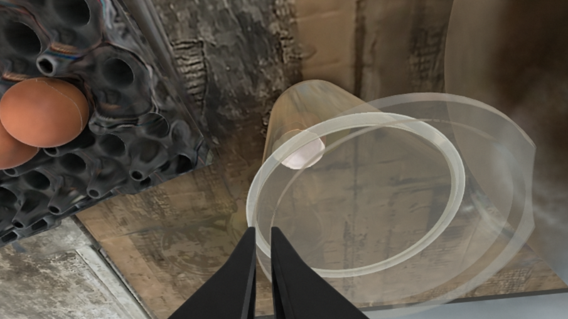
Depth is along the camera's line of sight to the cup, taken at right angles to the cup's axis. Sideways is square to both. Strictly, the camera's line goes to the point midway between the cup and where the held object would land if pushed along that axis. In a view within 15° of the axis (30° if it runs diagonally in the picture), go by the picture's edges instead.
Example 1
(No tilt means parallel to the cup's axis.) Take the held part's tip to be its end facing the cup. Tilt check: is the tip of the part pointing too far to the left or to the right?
left
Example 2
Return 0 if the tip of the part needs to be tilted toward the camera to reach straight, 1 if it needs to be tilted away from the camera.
0
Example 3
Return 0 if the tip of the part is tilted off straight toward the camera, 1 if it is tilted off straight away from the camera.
1
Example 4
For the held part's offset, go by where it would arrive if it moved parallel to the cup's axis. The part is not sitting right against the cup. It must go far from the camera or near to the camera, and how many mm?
Far from the camera, by 8.5 mm.
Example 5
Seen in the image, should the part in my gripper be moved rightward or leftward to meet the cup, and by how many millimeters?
Leftward, 11.0 mm
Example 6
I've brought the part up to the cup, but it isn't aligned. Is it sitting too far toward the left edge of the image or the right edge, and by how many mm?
The right edge, 11.0 mm
